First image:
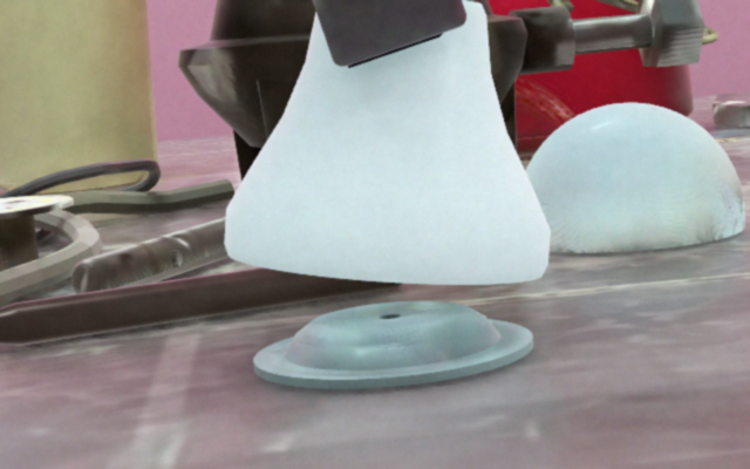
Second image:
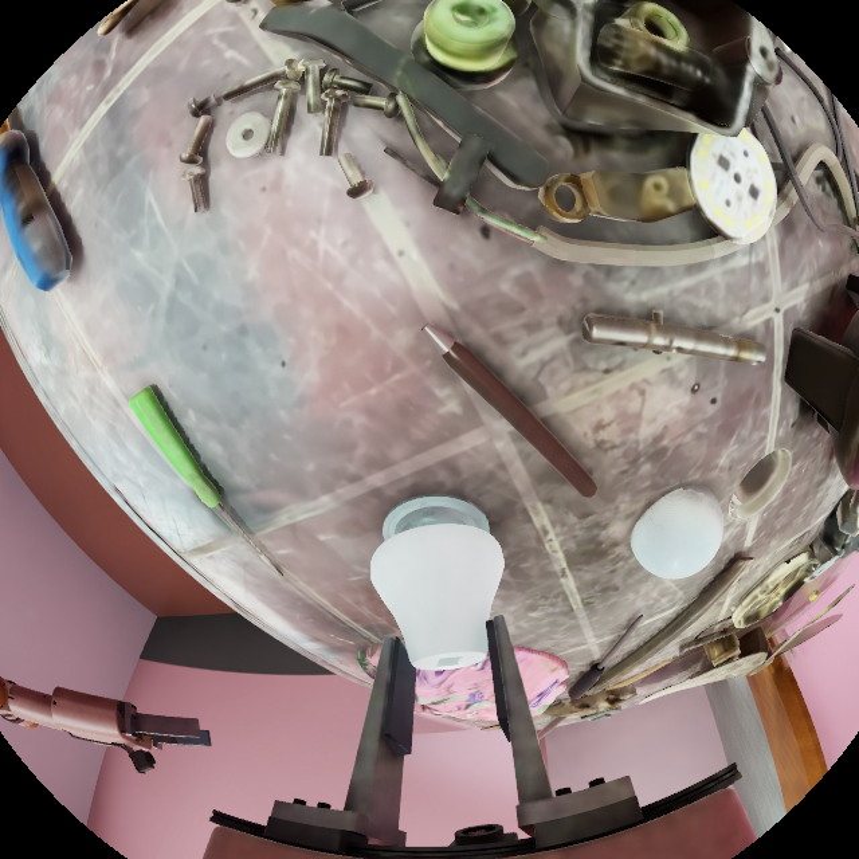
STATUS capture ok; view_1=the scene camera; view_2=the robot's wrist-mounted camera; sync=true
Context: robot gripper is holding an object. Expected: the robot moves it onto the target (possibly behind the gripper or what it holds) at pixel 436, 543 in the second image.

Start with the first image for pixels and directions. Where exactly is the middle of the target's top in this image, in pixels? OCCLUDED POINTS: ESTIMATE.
[390, 316]
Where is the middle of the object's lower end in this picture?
[385, 262]
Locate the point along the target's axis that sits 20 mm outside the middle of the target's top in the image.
[380, 206]
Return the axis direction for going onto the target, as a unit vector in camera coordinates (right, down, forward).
[0.09, 0.99, 0.14]
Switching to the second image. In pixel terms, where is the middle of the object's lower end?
[436, 560]
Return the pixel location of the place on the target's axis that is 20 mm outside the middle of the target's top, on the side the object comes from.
[436, 579]
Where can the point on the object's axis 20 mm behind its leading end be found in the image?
[441, 600]
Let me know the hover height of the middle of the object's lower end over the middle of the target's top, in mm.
9.9 mm
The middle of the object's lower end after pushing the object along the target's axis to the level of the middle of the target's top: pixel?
[436, 543]
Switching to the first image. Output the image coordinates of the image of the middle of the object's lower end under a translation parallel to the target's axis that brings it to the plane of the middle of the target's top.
[390, 316]
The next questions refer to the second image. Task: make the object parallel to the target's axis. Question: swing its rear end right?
No
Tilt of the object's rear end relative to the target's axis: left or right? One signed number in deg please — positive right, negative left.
6
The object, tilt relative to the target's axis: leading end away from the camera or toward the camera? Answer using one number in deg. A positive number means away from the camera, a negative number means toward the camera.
-7
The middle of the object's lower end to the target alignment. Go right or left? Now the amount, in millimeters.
0.0 mm
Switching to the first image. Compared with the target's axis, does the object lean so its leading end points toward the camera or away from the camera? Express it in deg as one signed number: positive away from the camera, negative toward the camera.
-2
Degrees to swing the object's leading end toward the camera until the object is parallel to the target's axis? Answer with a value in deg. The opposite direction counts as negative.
-2
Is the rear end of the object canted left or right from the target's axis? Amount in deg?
Right, 9°
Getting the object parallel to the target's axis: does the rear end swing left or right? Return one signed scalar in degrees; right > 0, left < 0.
-9
